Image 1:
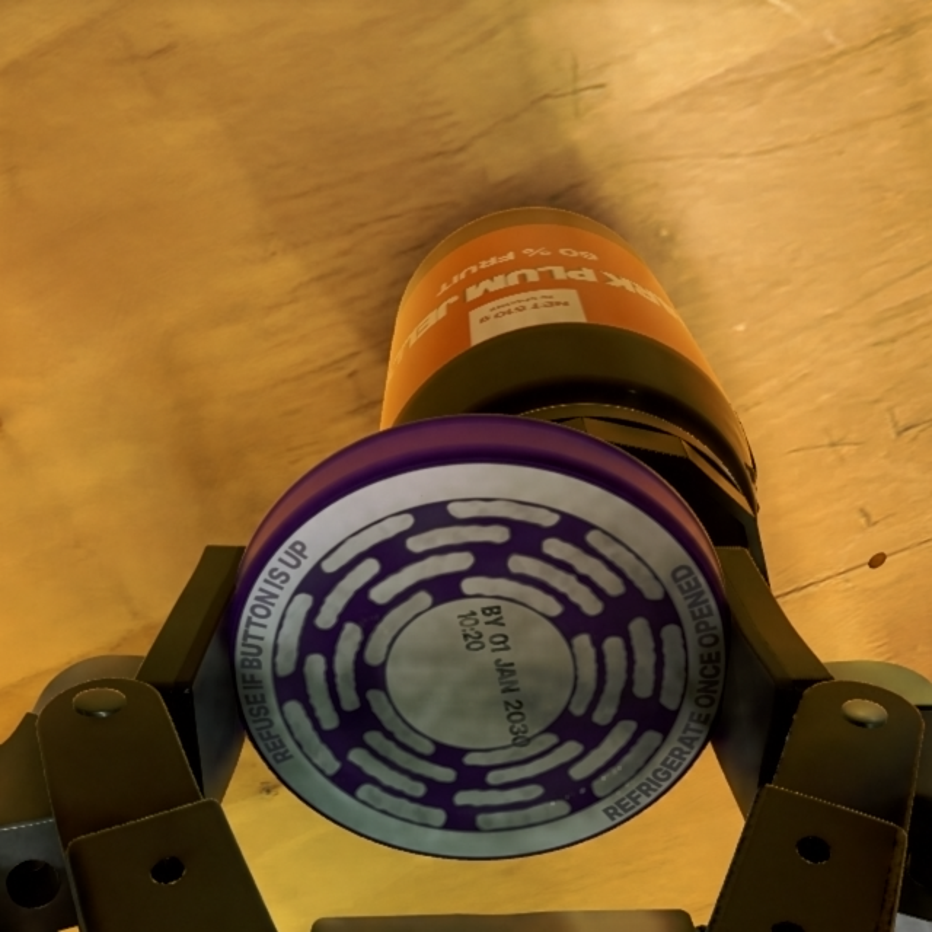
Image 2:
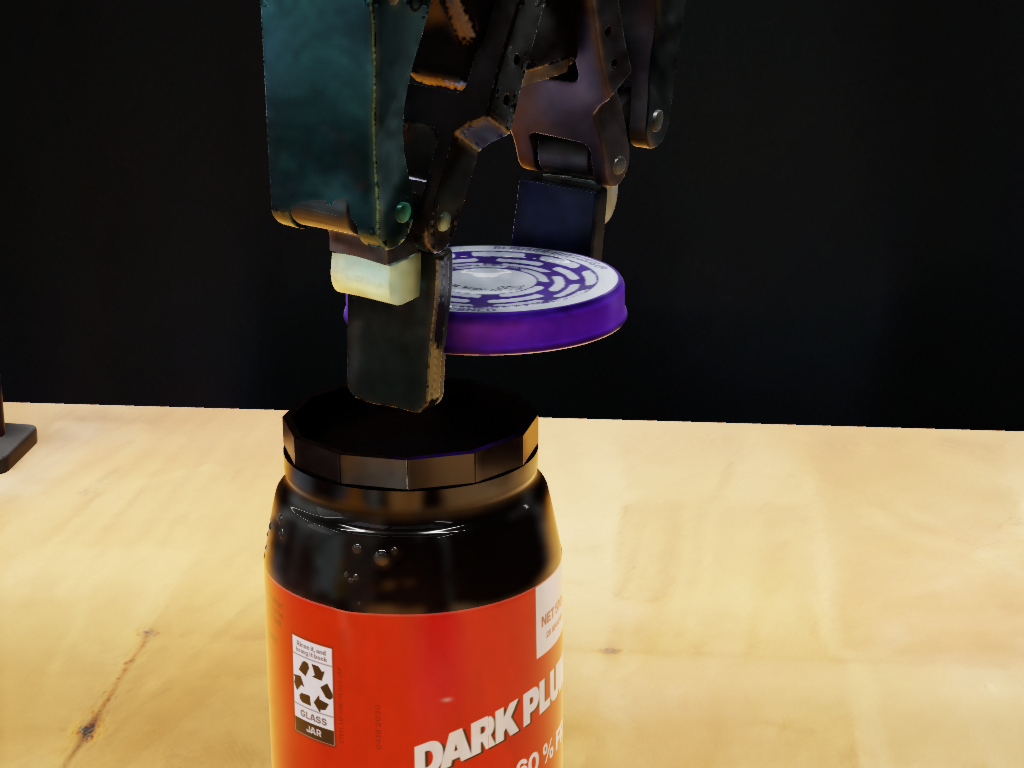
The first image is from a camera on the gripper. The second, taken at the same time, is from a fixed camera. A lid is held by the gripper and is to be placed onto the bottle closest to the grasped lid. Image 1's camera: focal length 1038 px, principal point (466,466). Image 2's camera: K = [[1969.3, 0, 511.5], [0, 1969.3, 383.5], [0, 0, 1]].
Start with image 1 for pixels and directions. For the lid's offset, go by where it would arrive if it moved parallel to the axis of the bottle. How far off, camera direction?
12 mm too close to the camera.

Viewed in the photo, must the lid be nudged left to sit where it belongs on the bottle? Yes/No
No
